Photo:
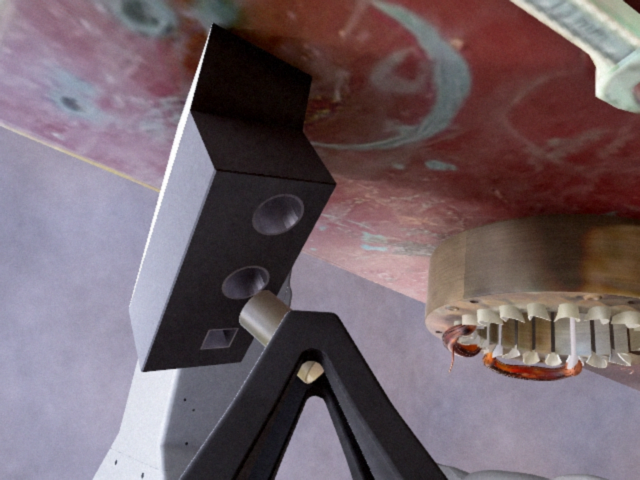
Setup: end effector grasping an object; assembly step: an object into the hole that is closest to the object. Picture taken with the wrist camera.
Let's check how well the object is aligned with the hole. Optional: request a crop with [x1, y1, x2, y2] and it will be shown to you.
[180, 240, 290, 350]
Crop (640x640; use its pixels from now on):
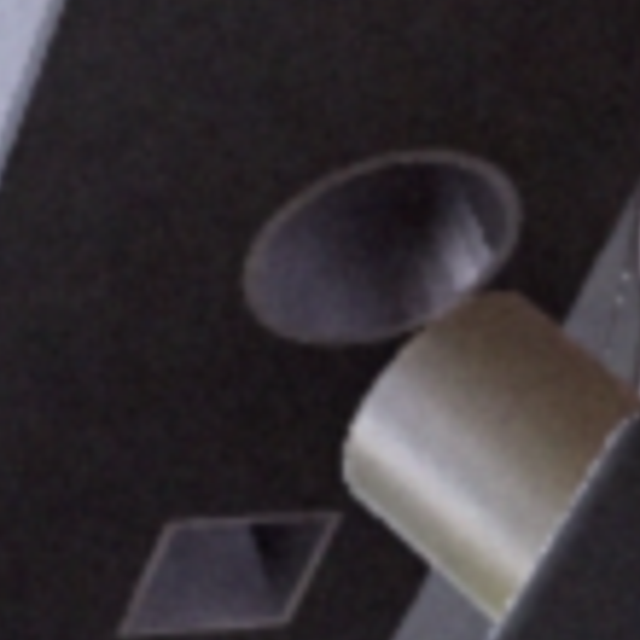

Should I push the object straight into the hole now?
No. Tilt the object's rear end 24° left and 6° towards the camera, pivoting on its leading end. Move the object 2.1 mm away from the camera. Then push it straight in.

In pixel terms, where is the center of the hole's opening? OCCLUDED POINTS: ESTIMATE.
(384,250)

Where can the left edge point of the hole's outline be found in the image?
(262,299)

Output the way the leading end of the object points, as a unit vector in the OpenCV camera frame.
[-0.73, -0.53, 0.42]

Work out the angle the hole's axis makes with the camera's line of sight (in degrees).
53°

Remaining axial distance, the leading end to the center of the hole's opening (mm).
11.6 mm

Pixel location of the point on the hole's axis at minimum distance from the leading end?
(449,413)

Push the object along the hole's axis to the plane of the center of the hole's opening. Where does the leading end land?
(373,229)

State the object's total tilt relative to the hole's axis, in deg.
25°
